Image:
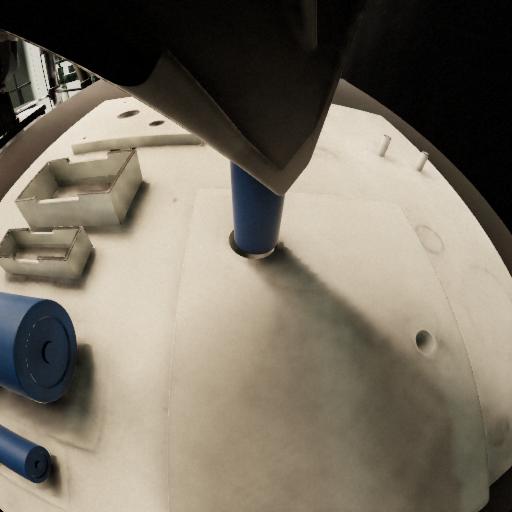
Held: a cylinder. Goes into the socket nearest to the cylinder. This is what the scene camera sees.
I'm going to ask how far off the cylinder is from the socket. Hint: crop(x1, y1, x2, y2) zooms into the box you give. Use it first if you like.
crop(180, 150, 310, 280)
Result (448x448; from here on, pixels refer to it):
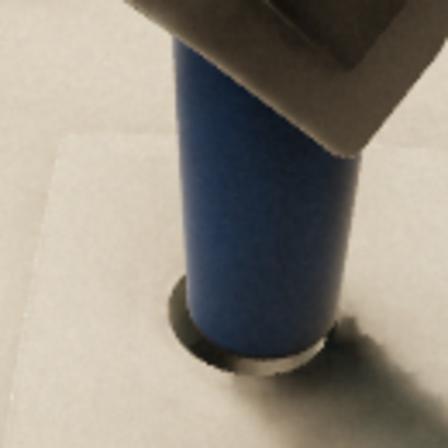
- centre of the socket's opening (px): (250, 310)
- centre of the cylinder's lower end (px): (263, 300)
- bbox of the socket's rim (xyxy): [169, 253, 330, 373]
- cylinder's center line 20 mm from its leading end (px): (269, 156)
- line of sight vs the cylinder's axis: 38 deg
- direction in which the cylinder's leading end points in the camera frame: [-0.03, 0.56, 0.83]
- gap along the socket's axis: 2.7 mm
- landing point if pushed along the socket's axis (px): (260, 318)
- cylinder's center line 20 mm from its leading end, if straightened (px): (285, 145)
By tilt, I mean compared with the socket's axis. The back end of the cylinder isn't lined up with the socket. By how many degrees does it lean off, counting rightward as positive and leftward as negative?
-3°
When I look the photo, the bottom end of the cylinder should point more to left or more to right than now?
left
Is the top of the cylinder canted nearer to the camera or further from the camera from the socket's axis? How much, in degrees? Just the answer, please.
nearer, 5 deg
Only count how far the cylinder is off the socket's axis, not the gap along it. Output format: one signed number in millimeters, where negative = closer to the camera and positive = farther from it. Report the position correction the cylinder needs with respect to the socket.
0.9
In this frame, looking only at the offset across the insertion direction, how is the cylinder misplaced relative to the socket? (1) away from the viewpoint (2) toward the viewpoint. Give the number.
2
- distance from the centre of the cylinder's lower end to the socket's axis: 1.6 mm
